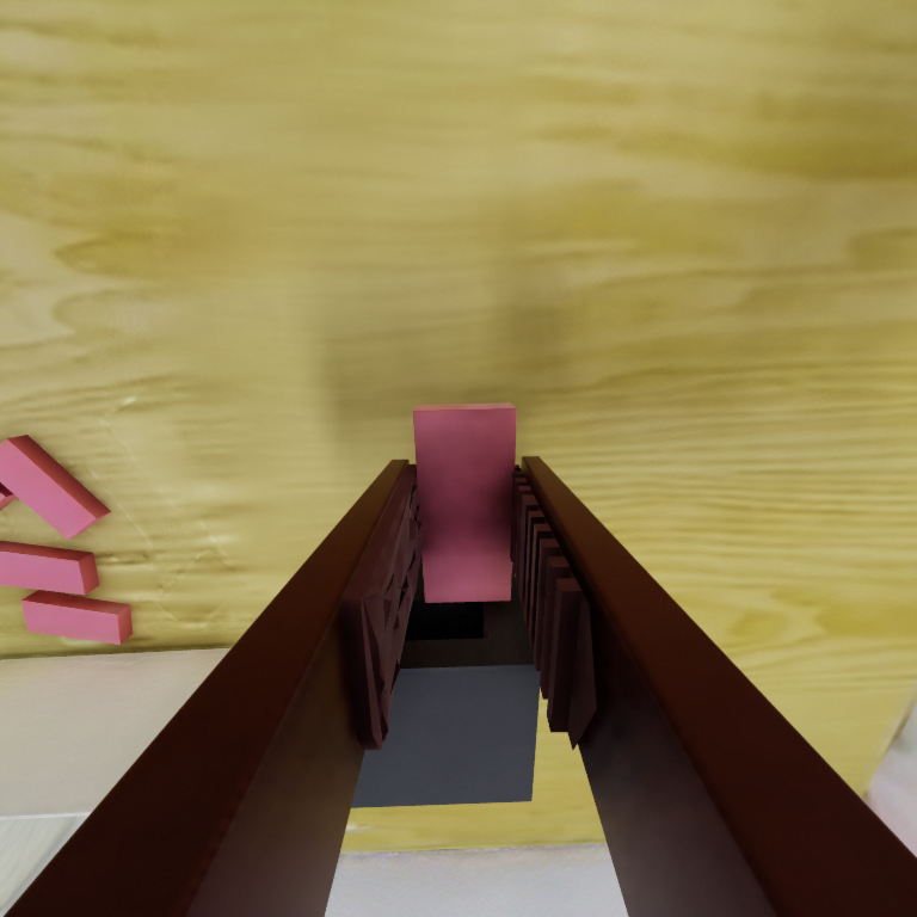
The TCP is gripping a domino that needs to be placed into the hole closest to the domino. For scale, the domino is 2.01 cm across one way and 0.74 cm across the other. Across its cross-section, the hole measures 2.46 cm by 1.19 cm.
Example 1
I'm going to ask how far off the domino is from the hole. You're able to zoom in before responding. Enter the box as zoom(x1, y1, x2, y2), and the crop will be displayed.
zoom(250, 410, 570, 730)
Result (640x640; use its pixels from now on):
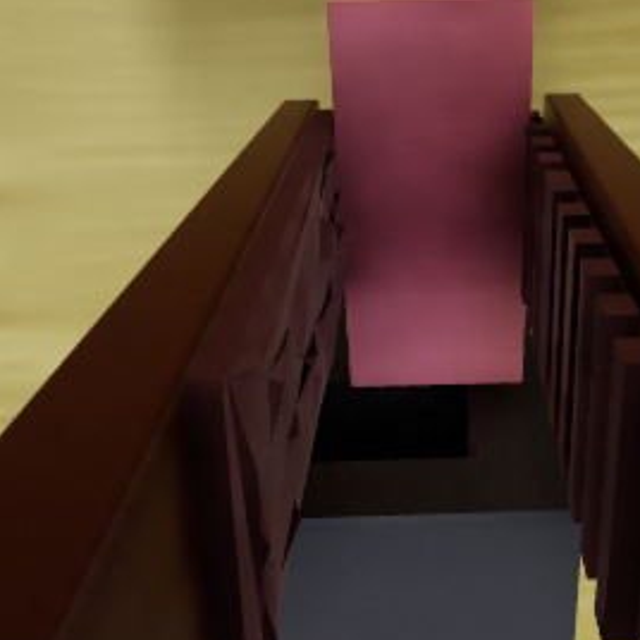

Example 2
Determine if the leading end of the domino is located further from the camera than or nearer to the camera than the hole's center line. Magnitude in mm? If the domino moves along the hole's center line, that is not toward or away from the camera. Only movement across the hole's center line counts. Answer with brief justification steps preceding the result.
Leading end at (435, 364), hole at (365, 418)
Gap along the axis ≈ 2.0 mm
Pushed straight in, it lands at (435, 378)
Its miss has a component of 36.0 px further from the camera
Scale that way ≈ 6.16 px/mm
Offset = 36.0 / 6.16 = 5.8 mm
Final answer: Further, 5.8 mm

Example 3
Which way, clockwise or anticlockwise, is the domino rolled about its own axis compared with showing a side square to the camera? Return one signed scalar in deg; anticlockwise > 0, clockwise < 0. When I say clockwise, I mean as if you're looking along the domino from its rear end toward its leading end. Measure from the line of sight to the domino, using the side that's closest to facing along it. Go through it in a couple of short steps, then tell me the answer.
Across its leading end, its midline runs from (353, 366) to (518, 362)
Square to the camera, that would run from (353, 365) to (518, 363)
So it's rolled about 2° anticlockwise
Final answer: 2

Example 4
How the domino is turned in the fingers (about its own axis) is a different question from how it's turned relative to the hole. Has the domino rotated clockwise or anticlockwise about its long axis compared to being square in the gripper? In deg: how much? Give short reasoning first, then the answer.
Across its leading end, its midline runs from (353, 366) to (518, 362)
Square in the fingers, that would run from (353, 365) to (518, 363)
So it's rolled about 1° anticlockwise
Final answer: Anticlockwise, 1°

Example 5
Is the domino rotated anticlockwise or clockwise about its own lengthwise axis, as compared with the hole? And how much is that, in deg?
0°
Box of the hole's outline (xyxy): [245, 378, 478, 464]
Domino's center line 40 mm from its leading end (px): (430, 44)
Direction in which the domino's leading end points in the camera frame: [0.02, 0.95, 0.31]
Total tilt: 0°
